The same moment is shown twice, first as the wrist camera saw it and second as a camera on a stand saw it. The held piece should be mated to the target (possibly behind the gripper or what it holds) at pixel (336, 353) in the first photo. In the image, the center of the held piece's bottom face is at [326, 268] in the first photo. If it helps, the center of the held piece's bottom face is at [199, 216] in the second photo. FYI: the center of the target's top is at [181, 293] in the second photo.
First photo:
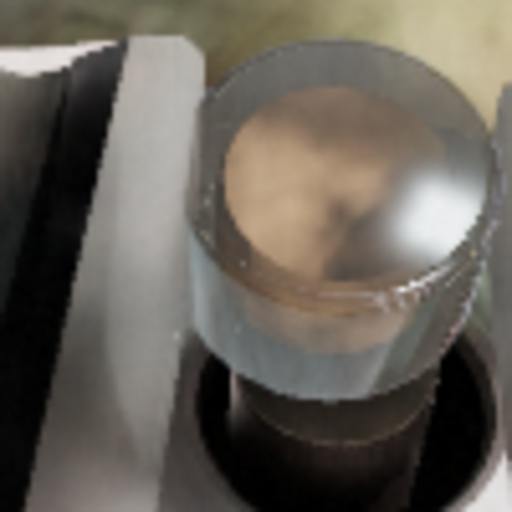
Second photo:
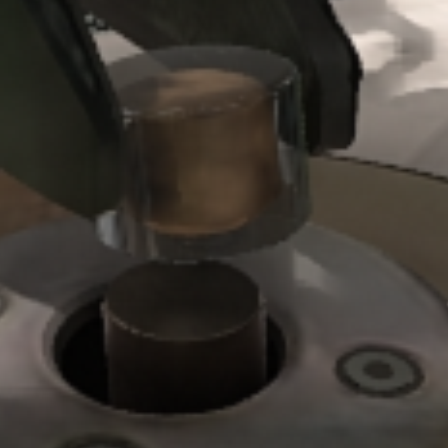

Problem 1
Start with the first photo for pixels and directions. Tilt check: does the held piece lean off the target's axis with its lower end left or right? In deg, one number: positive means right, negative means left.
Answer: -1
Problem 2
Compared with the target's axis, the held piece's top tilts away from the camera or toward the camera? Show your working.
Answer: Lower end at [326, 268]
10 mm back along its center line: [334, 209]
If it were straight, that would be at [334, 199]
The difference has a component of 9.2 px toward the camera
At about 10.32 px/mm, that's 9.2 / 10.32 = 0.9 mm
Its top leans asin(0.9 / 10) = 5° that way, so its lower end points away from the camera
Answer: toward
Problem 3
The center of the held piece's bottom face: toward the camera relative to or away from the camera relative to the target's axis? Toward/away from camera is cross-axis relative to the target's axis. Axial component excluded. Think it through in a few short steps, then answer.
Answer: The first photo: lower end at [326, 268], target at [336, 353]
The second photo: lower end at [199, 216], target at [181, 293]
Let g be the gap along the axis, d the offset away from the first photo's camera, and s the offset to the right in the first photo
s ≈ -1.7 mm
In the first photo it looks 7.0 mm out along the axis: 0.5 g + 0.86 d + 0.01 s = 7.0
In the second photo it looks 8.5 mm out along the axis: 0.86 g - 0.45 d - 0.24 s = 8.5
Solving: g = 10.5 mm, d = 2.1 mm
Answer: away
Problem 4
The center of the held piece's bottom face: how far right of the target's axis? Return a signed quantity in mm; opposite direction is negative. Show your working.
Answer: Lower end at [326, 268], target at [336, 353]
Gap along the axis ≈ 10.4 mm
Pushed straight on, it lands at [319, 331]
Its miss has a component of 19.7 px left
Scale that way ≈ 11.42 px/mm
Offset = 19.7 / 11.42 = 1.7 mm
Answer: -1.7
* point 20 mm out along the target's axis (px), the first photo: [353, 226]
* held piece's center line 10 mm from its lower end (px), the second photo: [189, 132]
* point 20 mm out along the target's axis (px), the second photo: [172, 135]
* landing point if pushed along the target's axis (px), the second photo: [204, 298]
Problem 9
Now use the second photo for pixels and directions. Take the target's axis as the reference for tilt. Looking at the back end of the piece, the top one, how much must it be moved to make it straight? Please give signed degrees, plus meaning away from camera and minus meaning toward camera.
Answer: -4°
